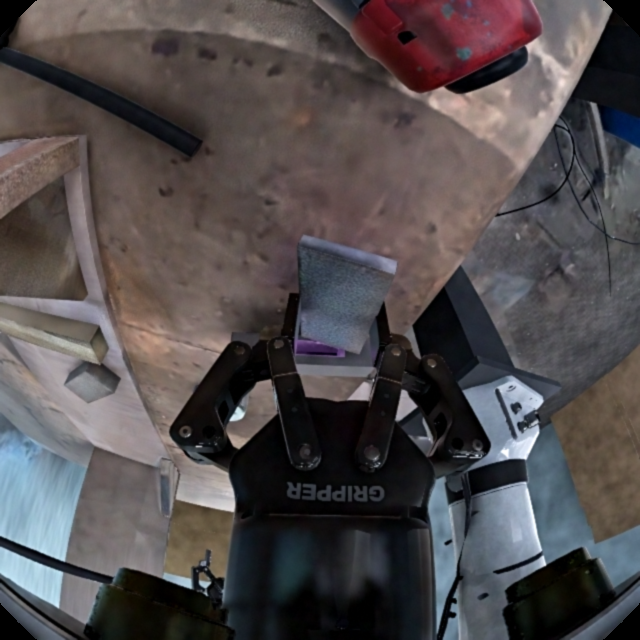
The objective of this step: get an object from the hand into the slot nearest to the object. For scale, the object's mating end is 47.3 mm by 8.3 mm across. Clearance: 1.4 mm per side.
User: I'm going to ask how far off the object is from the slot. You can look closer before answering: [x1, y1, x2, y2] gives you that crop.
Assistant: [200, 190, 400, 390]
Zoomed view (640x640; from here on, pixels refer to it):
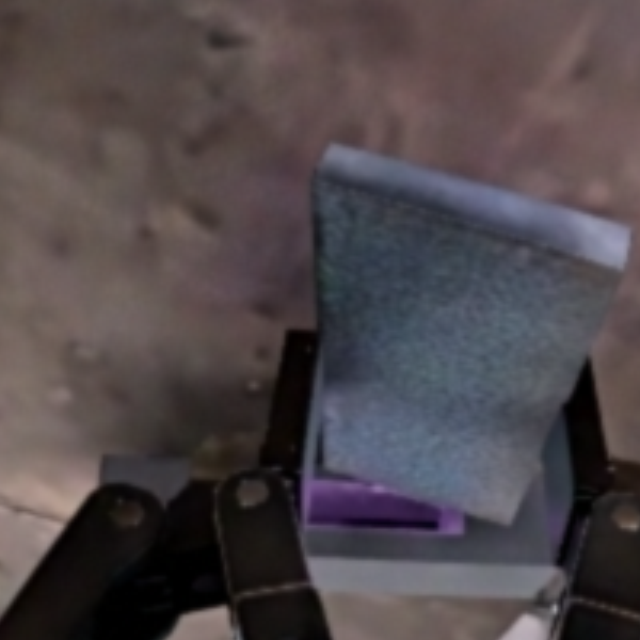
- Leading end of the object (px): (420, 484)
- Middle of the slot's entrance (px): (350, 505)
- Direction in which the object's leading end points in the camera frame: [-0.04, 0.43, 0.90]
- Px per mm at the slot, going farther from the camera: 3.8
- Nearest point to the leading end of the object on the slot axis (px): (350, 493)
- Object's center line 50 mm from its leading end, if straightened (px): (437, 406)
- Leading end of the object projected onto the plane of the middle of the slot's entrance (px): (418, 496)
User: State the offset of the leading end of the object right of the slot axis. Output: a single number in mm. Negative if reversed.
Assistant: 16.8
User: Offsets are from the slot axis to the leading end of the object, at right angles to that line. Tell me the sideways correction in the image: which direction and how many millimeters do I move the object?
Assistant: Left, 16.8 mm
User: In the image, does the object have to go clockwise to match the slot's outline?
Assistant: No.
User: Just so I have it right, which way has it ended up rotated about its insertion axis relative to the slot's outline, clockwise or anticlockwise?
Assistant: Clockwise
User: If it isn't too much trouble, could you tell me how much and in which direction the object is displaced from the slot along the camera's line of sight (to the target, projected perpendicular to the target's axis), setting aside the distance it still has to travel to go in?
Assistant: 4.1 mm away from the camera
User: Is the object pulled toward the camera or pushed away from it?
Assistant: pushed
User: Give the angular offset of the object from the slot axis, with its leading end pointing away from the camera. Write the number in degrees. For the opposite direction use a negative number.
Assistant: -4
